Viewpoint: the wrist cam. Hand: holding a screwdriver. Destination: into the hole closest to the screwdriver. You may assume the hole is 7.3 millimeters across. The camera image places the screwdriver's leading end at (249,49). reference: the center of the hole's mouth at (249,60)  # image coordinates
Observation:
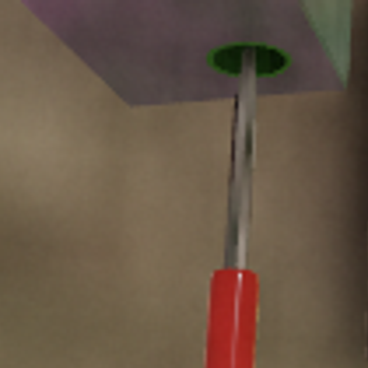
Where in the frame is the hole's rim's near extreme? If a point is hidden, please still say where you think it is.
(250,44)
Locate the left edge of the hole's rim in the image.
(211,59)
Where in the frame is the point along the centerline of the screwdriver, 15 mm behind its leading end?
(239,202)
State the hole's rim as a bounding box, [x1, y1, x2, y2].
[212, 44, 285, 75]
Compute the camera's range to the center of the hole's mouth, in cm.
12.6 cm
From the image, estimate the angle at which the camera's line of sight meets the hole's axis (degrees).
67
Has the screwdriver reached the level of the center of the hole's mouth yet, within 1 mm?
yes
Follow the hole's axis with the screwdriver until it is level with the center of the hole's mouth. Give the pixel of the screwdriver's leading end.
(249,49)
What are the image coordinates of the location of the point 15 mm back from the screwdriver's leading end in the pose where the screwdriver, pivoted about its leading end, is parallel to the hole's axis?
(240,203)
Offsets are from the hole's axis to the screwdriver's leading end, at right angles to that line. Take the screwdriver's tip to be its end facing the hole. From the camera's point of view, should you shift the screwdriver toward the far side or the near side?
The far side
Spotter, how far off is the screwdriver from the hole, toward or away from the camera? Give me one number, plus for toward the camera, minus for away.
+2.7 mm
